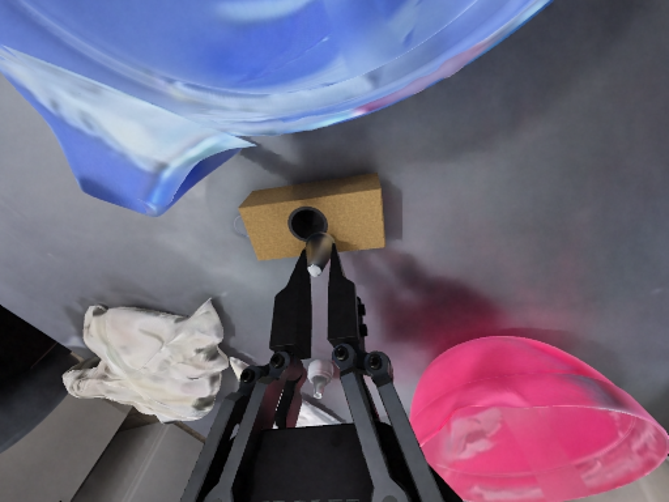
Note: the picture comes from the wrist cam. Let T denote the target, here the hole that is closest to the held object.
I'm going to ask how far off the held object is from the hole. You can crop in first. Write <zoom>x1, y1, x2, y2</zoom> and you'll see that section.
<zoom>260, 170, 400, 310</zoom>
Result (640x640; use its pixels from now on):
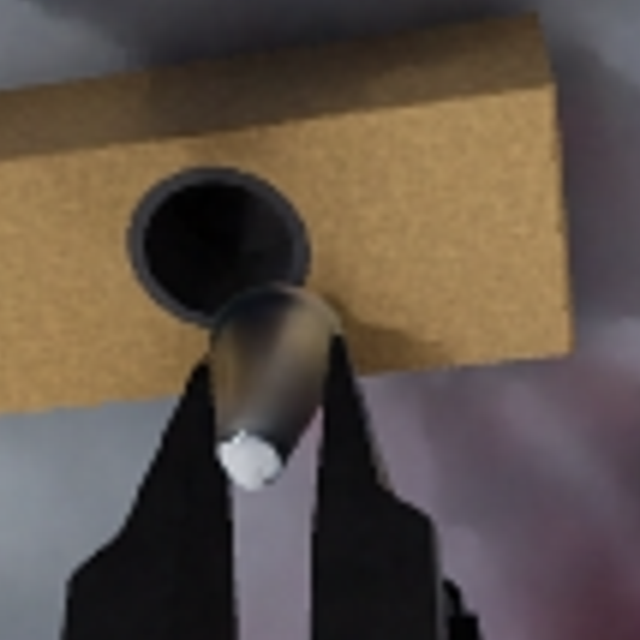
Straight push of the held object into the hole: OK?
No. Tilt the held object's rear end 5° away from the viewer, pivoting on its leading end. Move the held object 10.4 mm to the left and 10.2 mm toward the viewer. Then guide it straight in.
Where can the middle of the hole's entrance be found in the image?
(218, 251)
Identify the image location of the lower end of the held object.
(278, 345)
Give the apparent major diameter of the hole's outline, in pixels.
152 px
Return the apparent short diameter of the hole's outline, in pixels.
132 px
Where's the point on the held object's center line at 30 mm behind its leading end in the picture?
(248, 467)
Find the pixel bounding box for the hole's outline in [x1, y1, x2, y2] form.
[143, 182, 293, 316]
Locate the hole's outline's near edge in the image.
(233, 184)
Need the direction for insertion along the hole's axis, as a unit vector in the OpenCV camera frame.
[0.06, -0.54, 0.84]
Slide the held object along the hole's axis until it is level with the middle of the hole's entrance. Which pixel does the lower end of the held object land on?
(280, 335)
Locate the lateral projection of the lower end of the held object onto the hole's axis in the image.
(216, 260)
